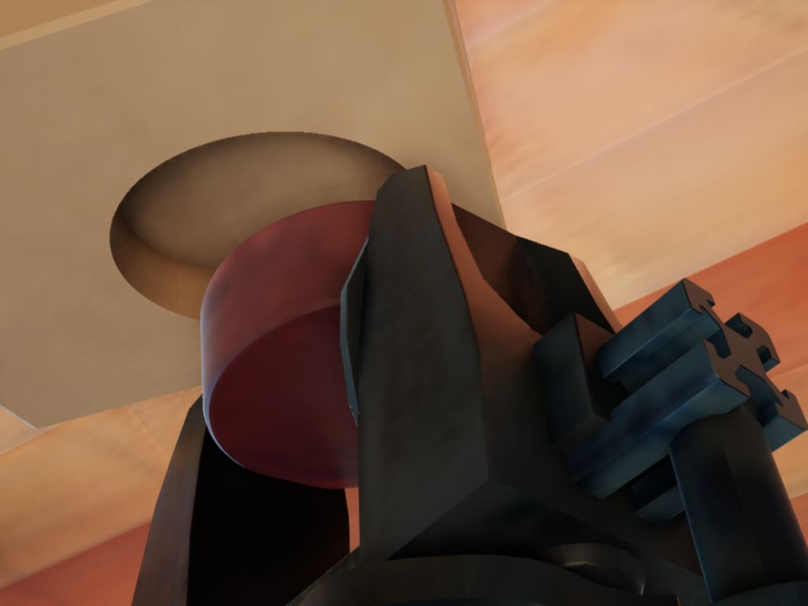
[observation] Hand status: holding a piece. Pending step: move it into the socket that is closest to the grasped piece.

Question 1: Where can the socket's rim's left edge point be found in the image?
(114, 262)

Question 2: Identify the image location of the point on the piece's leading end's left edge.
(202, 328)

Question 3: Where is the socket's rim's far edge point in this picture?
(290, 324)

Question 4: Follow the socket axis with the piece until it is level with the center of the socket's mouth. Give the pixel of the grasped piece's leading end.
(345, 262)

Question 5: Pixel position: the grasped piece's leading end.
(352, 308)

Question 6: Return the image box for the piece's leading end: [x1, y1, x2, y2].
[200, 195, 497, 397]

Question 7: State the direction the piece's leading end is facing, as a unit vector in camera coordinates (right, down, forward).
[-0.17, -0.74, 0.66]

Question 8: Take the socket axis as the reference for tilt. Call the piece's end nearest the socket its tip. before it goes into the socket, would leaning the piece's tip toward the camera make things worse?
no

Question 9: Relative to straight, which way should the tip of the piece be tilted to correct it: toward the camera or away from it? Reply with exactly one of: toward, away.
toward

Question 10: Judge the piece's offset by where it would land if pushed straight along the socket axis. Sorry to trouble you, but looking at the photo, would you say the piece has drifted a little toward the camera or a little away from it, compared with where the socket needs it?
away

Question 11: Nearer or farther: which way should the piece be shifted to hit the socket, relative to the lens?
Nearer

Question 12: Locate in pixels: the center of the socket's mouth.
(275, 242)
